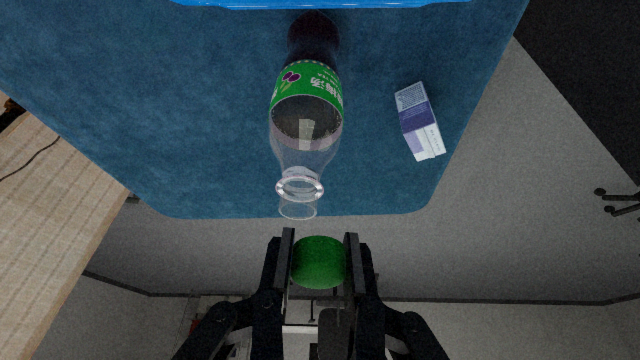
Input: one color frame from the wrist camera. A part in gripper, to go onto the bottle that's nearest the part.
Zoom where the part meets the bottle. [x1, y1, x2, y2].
[240, 180, 400, 340]
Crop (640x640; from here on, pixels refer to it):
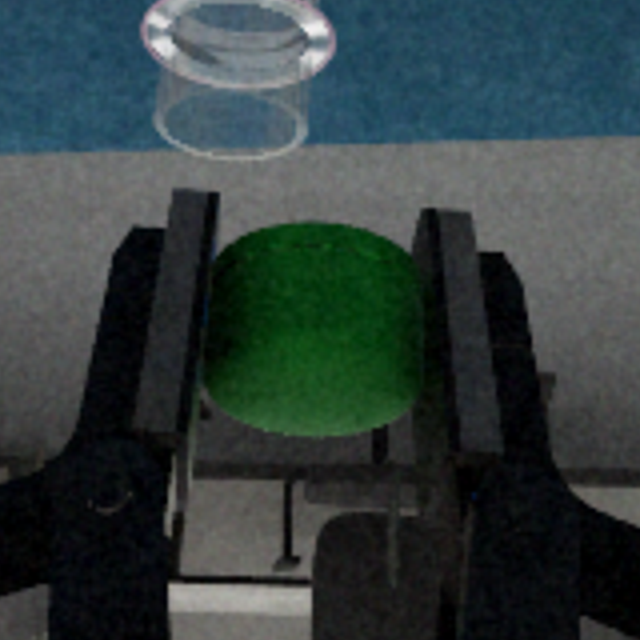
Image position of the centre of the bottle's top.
(230,127)
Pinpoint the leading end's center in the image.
(315,281)
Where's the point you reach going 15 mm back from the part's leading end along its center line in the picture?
(312,380)
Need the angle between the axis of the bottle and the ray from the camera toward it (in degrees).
62 degrees
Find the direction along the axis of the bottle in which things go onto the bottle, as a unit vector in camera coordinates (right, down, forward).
[0.03, -0.82, 0.58]
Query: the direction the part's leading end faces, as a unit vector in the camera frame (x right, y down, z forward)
[0.02, -0.69, 0.72]
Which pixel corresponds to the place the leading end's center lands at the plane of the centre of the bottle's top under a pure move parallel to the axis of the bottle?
(321,123)
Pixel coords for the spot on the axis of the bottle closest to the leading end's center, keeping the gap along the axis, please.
(215,282)
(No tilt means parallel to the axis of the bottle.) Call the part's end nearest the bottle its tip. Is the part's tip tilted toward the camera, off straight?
No.
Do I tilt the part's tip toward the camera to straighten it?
Yes.
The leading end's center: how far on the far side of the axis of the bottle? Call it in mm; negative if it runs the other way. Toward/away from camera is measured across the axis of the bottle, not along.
-3.1
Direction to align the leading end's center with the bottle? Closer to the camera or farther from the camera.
Farther
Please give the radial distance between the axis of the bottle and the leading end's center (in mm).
14.9 mm
